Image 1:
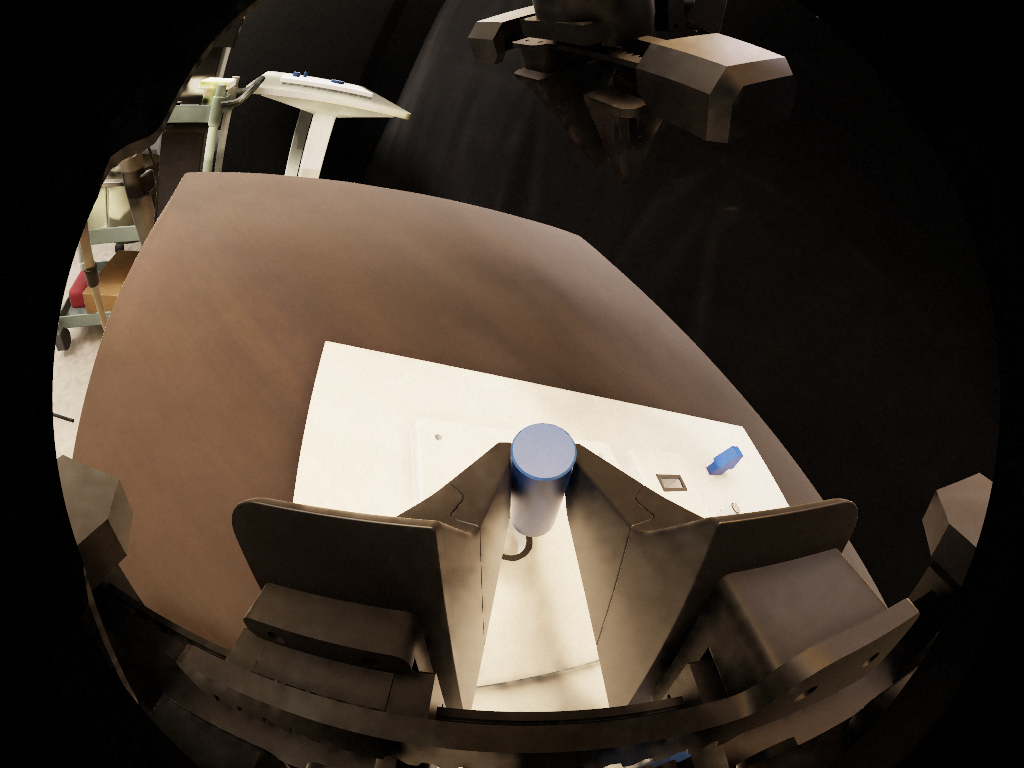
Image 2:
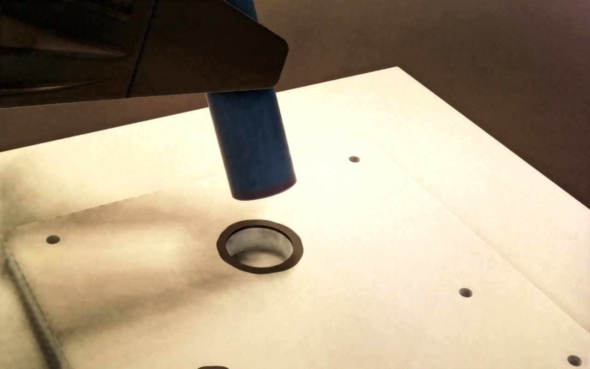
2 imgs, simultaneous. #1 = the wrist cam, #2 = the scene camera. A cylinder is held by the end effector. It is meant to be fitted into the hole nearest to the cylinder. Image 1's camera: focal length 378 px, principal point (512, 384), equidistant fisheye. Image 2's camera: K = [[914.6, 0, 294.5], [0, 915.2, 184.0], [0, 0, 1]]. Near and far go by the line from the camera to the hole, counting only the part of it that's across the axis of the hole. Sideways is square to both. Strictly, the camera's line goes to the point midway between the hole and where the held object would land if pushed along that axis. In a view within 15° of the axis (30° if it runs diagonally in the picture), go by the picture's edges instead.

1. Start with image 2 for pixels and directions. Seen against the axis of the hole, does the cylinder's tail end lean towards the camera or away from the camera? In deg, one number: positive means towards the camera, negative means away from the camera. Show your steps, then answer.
If it were straight, the cylinder would be seen about 55° from end-on
It's seen about 76° from end-on
Its tail end leans 76 - 55 = 21° away from the camera, so its leading end points towards the camera
Answer: -21
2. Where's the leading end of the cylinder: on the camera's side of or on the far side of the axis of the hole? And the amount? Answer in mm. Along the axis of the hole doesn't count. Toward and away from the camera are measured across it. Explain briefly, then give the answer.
Image 2: leading end at (264, 189), hole at (259, 245)
Image 1: leading end at (533, 516), hole at (507, 535)
Let g be the gap along the axis, d the offset away from image 2's camera, and s the offset to the right in image 2
s ≈ 0.2 mm
In image 2 it looks 13.4 mm out along the axis: 0.78 g + 0.62 d = 13.4
In image 1 it looks 1.3 mm across the axis (right is positive): -0.94 d - 0.35 s = 1.3
Solving: g = 18.3 mm, d = -1.5 mm
Answer: 1.5 mm to the camera's side
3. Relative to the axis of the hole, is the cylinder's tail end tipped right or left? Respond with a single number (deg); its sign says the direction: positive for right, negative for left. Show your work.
Leading end at (264, 189)
20 mm back along its center line: (244, 109)
If it were straight, that would be at (270, 118)
The difference has a component of 26.4 px left
At about 4.33 px/mm, that's 26.4 / 4.33 = 6.1 mm
Its tail end leans asin(6.1 / 20) = 18° that way, so its leading end points right
Answer: -18
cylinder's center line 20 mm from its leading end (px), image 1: (536, 495)
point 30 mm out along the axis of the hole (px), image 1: (545, 498)
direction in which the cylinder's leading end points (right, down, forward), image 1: [-0.01, 0.63, 0.78]
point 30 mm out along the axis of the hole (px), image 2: (267, 145)
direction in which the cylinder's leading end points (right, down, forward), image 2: [0.23, 0.94, 0.25]
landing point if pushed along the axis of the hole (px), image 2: (260, 249)
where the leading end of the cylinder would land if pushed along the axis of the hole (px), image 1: (511, 536)
